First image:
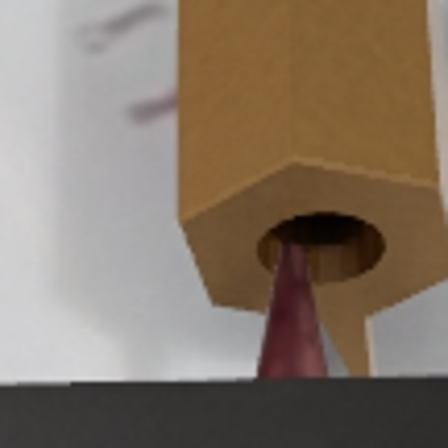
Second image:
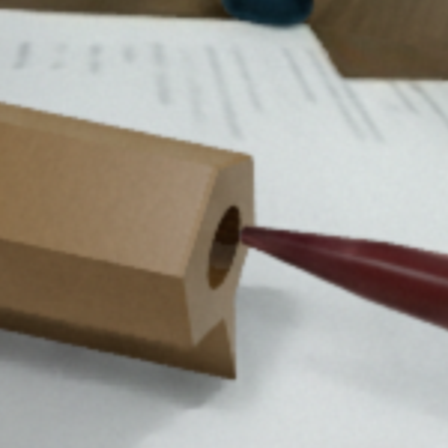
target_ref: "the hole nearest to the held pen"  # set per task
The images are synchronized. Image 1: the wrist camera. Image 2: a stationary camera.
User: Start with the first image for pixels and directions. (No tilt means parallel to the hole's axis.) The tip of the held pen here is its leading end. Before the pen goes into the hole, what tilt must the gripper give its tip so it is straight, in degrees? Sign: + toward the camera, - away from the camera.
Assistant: -4°

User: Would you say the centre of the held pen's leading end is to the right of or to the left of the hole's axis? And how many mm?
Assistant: 2.3 mm left

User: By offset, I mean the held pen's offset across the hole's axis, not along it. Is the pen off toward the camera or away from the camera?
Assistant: toward the camera

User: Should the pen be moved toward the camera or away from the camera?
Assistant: away from the camera

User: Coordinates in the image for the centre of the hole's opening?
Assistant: (321, 249)

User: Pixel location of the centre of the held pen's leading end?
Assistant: (291, 243)

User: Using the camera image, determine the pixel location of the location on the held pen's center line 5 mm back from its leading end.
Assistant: (291, 298)

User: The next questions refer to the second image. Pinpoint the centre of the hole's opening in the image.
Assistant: (224, 247)

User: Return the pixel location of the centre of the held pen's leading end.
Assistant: (238, 232)

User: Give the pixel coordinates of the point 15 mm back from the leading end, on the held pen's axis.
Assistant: (365, 268)

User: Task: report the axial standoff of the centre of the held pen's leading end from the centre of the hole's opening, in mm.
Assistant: 2.5

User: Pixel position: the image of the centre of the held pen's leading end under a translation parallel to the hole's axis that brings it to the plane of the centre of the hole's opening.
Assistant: (217, 227)

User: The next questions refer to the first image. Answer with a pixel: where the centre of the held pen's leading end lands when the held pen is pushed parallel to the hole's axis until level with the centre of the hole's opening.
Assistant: (290, 218)
